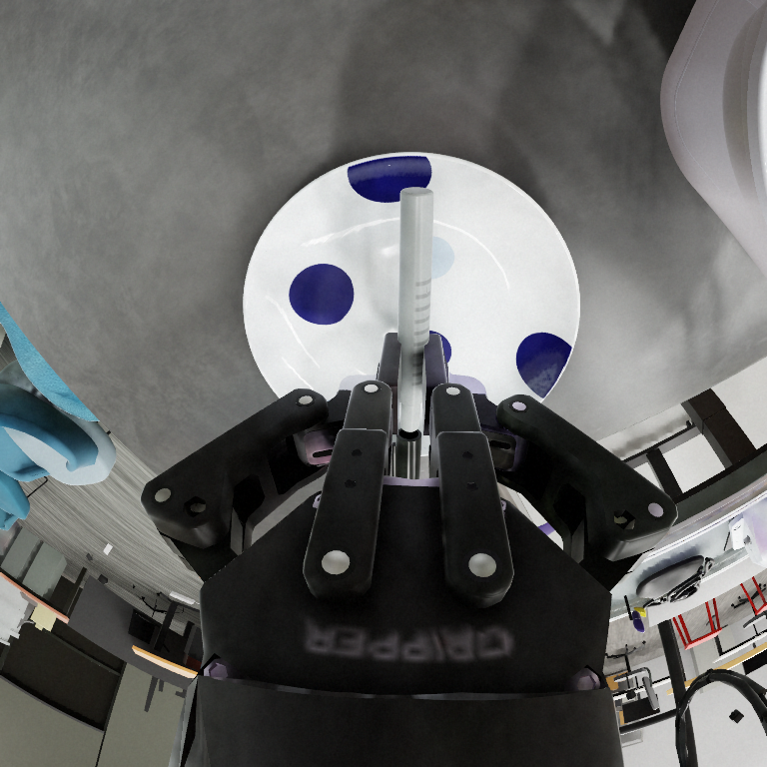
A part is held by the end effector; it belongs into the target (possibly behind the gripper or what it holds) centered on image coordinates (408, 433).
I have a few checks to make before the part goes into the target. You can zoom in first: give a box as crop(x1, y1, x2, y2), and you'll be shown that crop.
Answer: crop(350, 360, 460, 470)
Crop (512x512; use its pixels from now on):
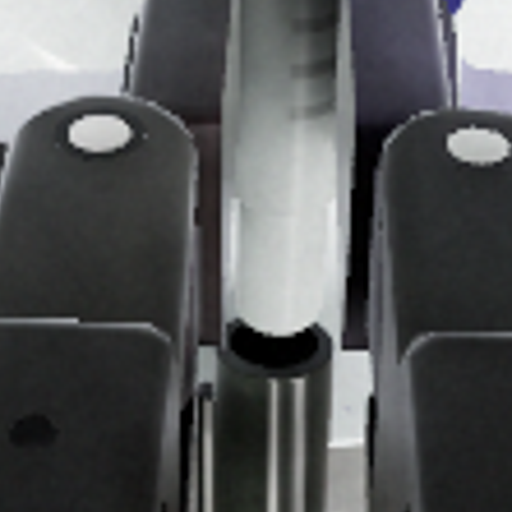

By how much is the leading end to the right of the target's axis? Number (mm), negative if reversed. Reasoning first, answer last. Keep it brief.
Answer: Leading end at [278, 301], target at [274, 342]
Gap along the axis ≈ 5.0 mm
Pushed straight in, it lands at [276, 343]
Its miss has a component of 2.7 px to the right
Scale that way ≈ 9.94 px/mm
Offset = 2.7 / 9.94 = 0.3 mm
=> +0.3

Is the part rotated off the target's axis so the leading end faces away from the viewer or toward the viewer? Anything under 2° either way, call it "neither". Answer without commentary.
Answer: away

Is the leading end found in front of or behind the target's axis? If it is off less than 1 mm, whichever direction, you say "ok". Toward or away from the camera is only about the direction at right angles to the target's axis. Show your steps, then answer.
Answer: Leading end at [278, 301], target at [274, 342]
Gap along the axis ≈ 5.0 mm
Pushed straight in, it lands at [276, 343]
Its miss has a component of 0.7 px toward the viewer
Scale that way ≈ 5.59 px/mm
Offset = 0.7 / 5.59 = 0.1 mm
=> ok
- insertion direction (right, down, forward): [0.00, 0.89, 0.45]
